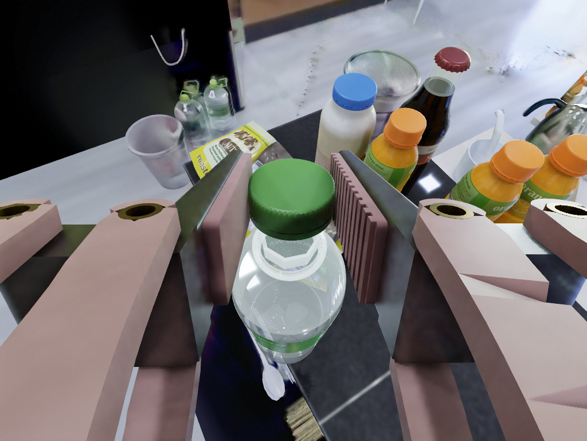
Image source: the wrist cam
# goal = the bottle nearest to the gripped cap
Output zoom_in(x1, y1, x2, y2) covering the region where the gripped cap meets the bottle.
zoom_in(220, 150, 360, 290)
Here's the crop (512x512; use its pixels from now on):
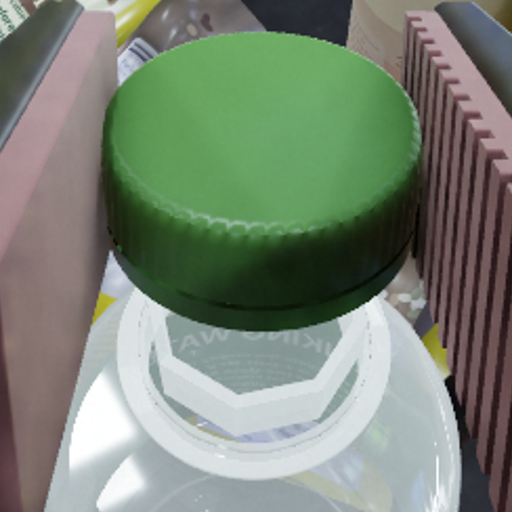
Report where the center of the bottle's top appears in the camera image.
(255, 303)
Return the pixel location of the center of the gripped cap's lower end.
(260, 214)
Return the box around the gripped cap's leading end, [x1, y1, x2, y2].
[106, 118, 414, 331]
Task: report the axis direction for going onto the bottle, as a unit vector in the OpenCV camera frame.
[-0.03, 0.49, 0.87]
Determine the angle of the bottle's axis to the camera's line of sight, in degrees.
27°
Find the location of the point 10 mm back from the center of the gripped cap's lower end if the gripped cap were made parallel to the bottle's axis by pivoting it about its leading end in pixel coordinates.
(262, 154)
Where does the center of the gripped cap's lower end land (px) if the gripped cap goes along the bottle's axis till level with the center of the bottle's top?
(257, 288)
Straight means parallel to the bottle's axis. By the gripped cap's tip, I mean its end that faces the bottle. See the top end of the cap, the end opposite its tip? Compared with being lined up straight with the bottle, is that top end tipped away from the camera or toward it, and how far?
Away from the camera, 15 degrees.
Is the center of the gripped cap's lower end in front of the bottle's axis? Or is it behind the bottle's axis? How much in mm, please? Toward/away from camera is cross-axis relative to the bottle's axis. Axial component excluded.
Behind, 1.9 mm
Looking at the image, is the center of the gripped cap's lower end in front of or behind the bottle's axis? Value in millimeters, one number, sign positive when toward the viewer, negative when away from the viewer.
-1.9
